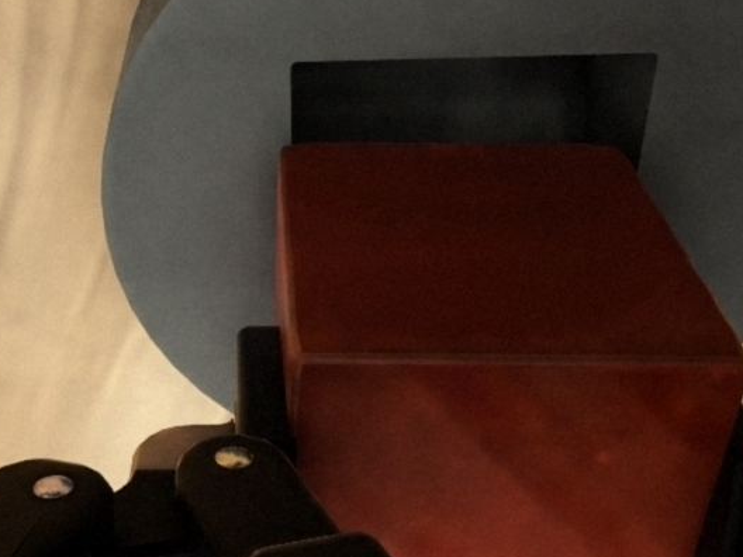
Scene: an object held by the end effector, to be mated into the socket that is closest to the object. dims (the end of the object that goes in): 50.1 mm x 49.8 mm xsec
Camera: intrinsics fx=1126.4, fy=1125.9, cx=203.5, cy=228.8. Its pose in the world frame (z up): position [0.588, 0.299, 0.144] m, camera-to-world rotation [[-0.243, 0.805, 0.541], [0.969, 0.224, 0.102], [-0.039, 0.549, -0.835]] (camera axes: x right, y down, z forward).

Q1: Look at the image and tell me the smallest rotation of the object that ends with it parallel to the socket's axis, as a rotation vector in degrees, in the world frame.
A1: [0, 1, 0]
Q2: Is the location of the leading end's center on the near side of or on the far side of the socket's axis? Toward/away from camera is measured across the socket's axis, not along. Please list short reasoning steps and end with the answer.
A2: Leading end at (432, 281), socket at (460, 211)
Gap along the axis ≈ 0.7 mm
Pushed straight in, it lands at (432, 278)
Its miss has a component of 58.5 px to the far side
Scale that way ≈ 5.29 px/mm
Offset = 58.5 / 5.29 = 11.1 mm
Answer: Far side
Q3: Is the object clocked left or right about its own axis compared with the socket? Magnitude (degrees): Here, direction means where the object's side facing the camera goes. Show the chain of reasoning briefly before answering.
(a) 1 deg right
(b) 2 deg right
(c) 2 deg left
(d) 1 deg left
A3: Across its leading end, its midline runs from (274, 280) to (592, 281)
Matched to the socket, that would run from (274, 284) to (593, 277)
So it's rolled about 2° right
Answer: b
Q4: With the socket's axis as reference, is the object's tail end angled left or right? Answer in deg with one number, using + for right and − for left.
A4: 1
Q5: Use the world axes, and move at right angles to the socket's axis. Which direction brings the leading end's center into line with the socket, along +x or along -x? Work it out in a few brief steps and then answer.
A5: Move right ≈ 6.5 mm, along [-0.53, 0.85, 0.00]
Move to the far side ≈ -11.1 mm, along [0.85, 0.53, 0.00]
x: 6.5 × -0.53 + -11.1 × 0.85 = -12.9 mm
Answer: -x
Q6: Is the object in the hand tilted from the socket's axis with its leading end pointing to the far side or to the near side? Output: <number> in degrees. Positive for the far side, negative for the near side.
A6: 1
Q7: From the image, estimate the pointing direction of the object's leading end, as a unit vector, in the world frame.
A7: [0.02, 0.00, -1.00]
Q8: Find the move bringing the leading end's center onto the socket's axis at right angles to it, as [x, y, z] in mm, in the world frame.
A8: [-12.8, -0.3, 0.0]
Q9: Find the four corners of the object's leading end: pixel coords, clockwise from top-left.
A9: (277, 140), (621, 140), (567, 403), (272, 401)
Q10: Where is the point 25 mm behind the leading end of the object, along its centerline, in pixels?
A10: (458, 383)
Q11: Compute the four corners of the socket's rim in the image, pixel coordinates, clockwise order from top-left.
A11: (290, 62), (660, 51), (606, 341), (293, 345)
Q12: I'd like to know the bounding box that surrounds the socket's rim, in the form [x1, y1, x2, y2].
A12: [290, 51, 660, 345]
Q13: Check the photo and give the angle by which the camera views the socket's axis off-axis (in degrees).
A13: 34
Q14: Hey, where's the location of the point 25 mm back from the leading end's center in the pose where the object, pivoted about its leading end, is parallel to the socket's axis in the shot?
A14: (456, 387)
